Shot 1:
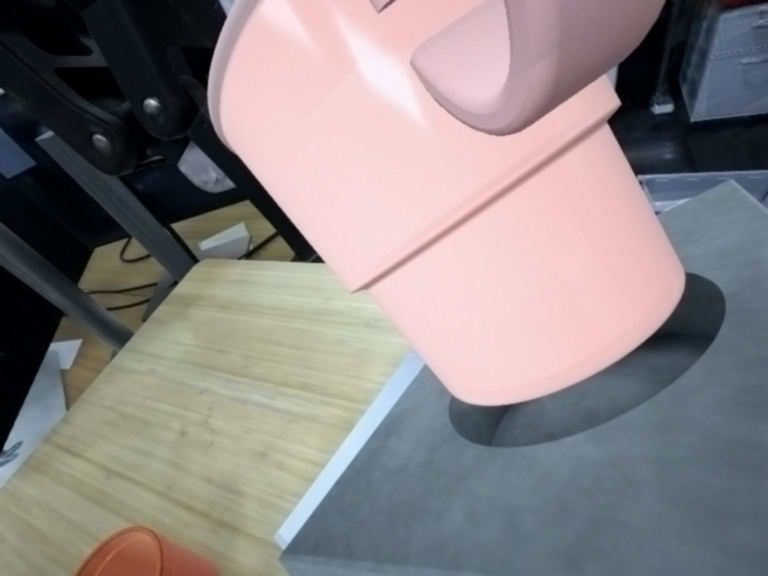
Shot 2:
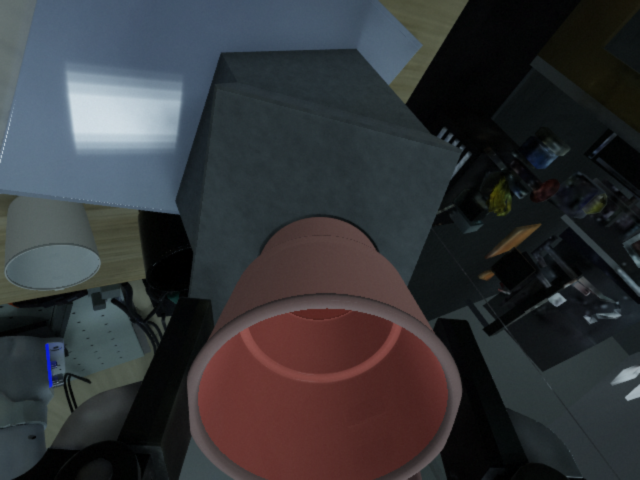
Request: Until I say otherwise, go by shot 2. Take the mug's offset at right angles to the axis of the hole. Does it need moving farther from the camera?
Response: Yes.
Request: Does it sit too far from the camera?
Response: No.
